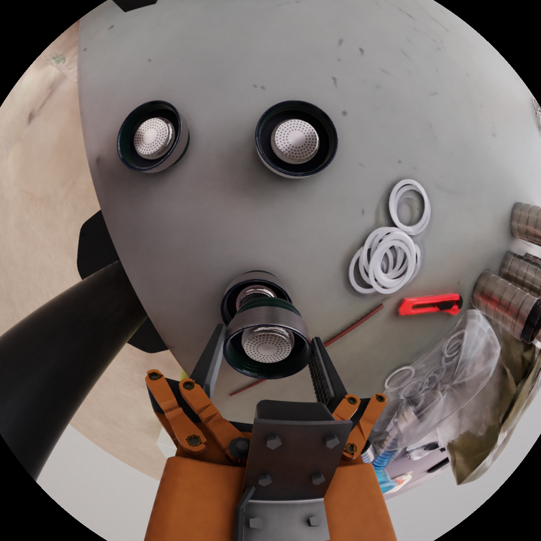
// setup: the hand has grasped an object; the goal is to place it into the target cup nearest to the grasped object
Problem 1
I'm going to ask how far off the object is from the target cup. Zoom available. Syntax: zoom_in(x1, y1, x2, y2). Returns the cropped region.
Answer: zoom_in(210, 230, 360, 380)
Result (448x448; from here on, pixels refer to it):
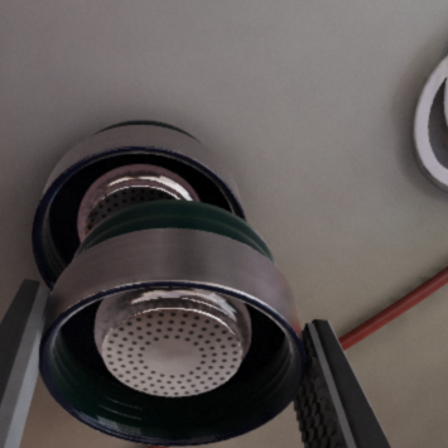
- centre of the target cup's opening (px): (139, 247)
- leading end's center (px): (174, 278)
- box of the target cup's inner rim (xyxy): [37, 151, 242, 330]
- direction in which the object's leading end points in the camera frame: [0.01, -0.49, 0.87]
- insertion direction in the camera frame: [-0.03, -0.32, 0.95]
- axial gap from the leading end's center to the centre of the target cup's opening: 13.7 mm
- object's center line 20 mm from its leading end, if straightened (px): (175, 318)
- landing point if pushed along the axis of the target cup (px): (173, 255)

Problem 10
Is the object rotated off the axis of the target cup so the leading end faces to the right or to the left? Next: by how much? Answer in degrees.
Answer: 2° right

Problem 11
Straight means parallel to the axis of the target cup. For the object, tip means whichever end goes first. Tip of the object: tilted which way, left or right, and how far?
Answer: 2° to the right

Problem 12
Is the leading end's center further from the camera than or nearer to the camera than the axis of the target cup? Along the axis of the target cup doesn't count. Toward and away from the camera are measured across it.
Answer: further

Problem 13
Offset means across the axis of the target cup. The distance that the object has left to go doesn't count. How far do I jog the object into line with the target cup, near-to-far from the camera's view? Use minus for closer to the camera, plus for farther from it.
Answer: -2.6 mm

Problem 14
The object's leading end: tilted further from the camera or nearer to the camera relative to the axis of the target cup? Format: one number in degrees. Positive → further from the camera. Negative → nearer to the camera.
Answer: -11

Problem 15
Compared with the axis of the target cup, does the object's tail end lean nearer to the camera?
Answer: no
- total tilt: 11°
